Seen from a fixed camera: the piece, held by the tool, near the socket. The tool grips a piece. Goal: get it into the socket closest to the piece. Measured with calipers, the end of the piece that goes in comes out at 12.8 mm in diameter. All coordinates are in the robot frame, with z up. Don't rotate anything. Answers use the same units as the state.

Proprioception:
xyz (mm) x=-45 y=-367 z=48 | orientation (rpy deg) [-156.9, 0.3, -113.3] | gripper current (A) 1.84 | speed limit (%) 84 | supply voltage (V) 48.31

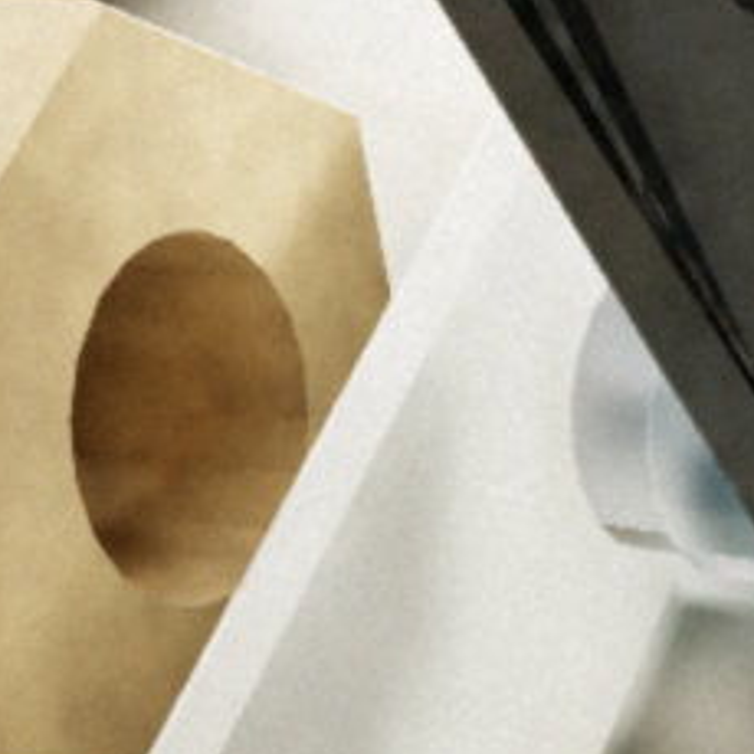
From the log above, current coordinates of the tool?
x=-45 y=-367 z=48

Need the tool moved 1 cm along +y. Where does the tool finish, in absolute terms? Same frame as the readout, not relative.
x=-45 y=-357 z=48

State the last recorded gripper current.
1.84 A
